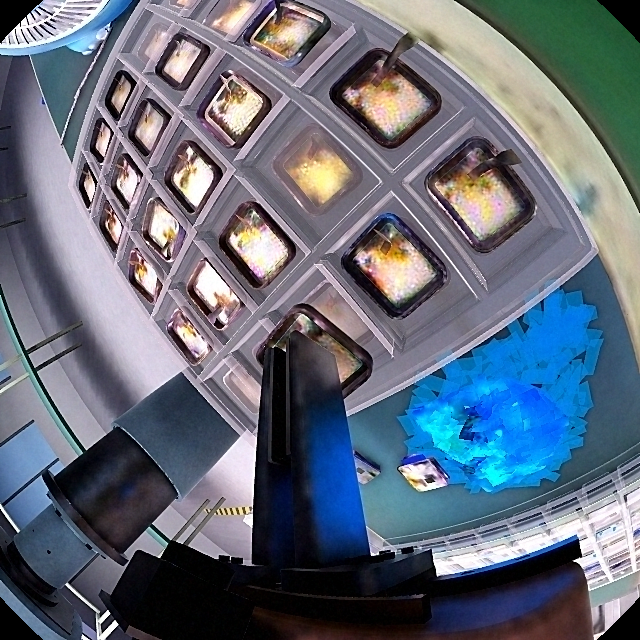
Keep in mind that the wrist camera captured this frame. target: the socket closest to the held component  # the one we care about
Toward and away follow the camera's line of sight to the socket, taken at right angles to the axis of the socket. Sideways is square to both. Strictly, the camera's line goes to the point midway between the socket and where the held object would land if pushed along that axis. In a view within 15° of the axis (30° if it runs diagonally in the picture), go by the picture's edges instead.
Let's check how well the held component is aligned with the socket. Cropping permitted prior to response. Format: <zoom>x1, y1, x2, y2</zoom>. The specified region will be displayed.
<zoom>220, 150, 510, 440</zoom>
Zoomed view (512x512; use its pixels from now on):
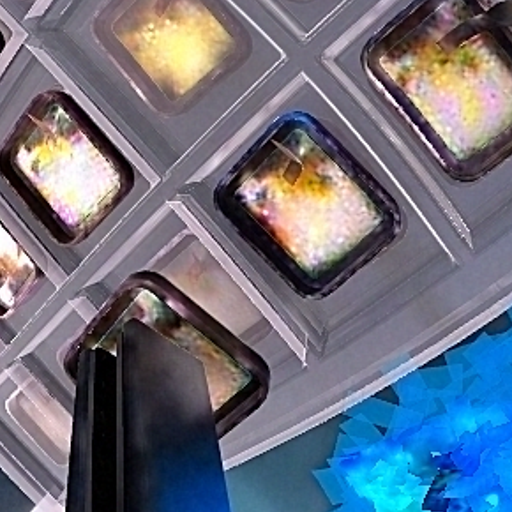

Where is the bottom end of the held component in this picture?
(169, 361)

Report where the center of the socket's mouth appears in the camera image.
(183, 327)

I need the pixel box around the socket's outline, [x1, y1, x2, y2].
[74, 199, 308, 432]

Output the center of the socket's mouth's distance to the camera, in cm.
16.4 cm

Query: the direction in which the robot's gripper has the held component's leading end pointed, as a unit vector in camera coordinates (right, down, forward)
[0.24, -0.42, 0.87]

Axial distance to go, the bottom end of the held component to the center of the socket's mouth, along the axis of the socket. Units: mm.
27.4 mm

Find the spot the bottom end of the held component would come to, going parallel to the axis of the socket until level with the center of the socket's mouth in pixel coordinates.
(205, 318)

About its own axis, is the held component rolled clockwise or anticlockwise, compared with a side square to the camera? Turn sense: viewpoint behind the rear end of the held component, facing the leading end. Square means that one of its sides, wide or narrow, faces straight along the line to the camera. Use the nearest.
Clockwise

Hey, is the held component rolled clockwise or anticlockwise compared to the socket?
Anticlockwise

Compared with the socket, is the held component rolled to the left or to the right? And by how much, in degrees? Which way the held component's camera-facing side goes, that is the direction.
Left, 6.8°

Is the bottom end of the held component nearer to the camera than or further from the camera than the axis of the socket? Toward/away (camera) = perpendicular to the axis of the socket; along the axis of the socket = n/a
Nearer

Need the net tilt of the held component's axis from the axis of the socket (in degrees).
9.8°
